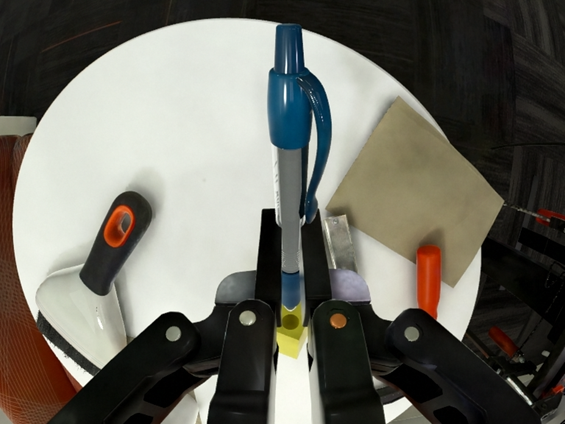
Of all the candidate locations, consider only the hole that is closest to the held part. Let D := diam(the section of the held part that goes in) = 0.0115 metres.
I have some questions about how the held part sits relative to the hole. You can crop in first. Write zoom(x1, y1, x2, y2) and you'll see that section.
zoom(230, 250, 340, 360)
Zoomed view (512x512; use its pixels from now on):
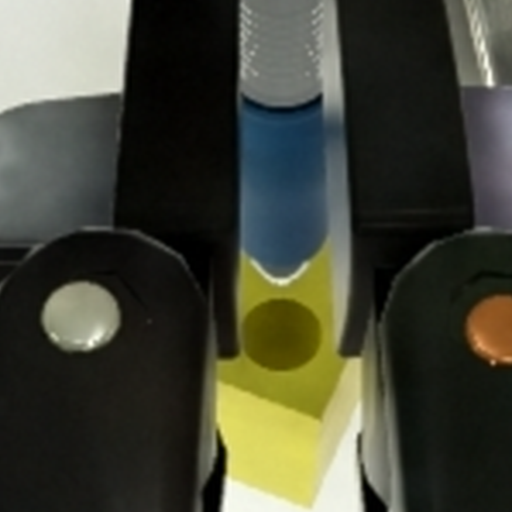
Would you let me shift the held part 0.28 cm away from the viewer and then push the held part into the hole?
No. Tilt the held part's rear end 7° away from the viewer, pivoting on its leading end. Then make that move, and slide it straight in.
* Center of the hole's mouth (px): (281, 334)
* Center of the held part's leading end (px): (280, 270)
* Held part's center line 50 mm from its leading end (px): (284, 83)
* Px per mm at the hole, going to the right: 6.8
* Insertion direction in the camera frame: [0.01, 0.75, 0.66]
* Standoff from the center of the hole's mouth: 2.61 cm
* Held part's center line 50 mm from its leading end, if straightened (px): (285, 28)
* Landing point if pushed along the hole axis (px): (279, 351)
